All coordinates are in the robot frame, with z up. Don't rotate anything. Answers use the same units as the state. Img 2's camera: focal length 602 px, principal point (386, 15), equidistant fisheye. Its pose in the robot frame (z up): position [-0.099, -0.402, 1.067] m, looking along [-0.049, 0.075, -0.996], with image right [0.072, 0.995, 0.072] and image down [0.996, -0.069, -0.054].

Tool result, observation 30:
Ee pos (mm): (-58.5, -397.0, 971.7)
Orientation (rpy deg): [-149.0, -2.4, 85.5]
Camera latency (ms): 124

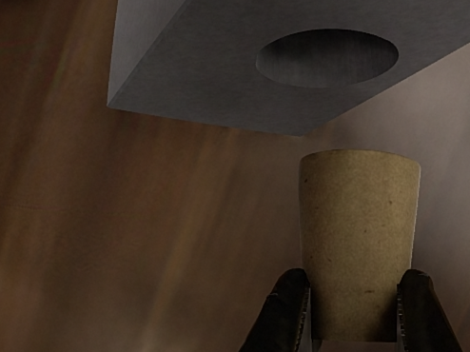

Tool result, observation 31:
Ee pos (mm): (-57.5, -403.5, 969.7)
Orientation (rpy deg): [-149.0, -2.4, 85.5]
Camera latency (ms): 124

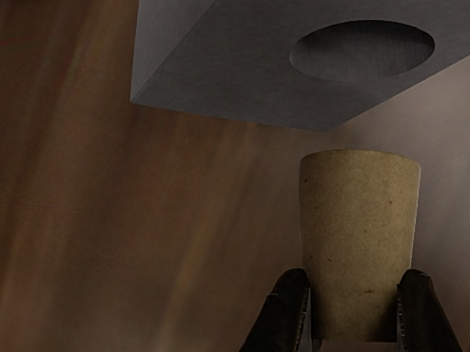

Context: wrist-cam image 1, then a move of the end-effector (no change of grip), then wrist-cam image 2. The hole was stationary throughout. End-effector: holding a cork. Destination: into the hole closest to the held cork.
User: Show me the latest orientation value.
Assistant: [-149.0, -2.4, 85.5]

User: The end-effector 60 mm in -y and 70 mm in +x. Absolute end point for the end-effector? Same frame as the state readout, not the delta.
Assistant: (12.5, -463.5, 969.7)
